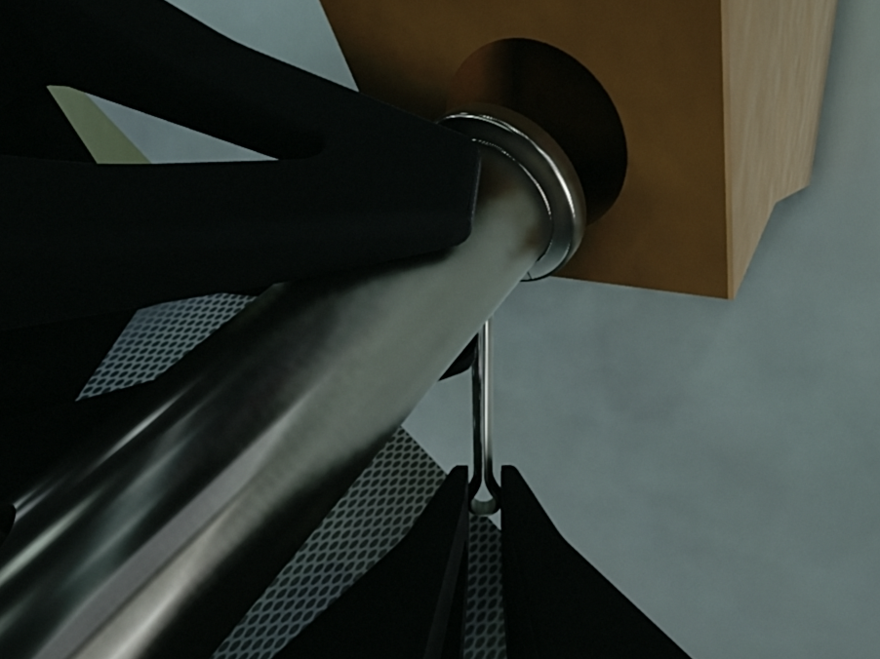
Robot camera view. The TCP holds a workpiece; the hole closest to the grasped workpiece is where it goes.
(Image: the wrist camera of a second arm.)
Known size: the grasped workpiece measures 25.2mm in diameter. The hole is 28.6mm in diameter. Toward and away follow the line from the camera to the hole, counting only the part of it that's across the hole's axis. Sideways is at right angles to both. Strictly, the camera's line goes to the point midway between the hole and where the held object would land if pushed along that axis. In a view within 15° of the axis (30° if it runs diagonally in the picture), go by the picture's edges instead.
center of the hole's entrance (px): [529, 146]
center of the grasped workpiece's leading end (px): [502, 193]
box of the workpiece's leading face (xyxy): [427, 100, 588, 268]
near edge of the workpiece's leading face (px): [558, 140]
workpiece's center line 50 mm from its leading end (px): [185, 507]
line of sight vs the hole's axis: 41 degrees
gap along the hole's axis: 8.4 mm
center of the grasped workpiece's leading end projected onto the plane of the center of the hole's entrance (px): [532, 163]

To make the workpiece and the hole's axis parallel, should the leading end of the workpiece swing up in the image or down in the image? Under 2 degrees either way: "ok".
ok
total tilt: 0 degrees
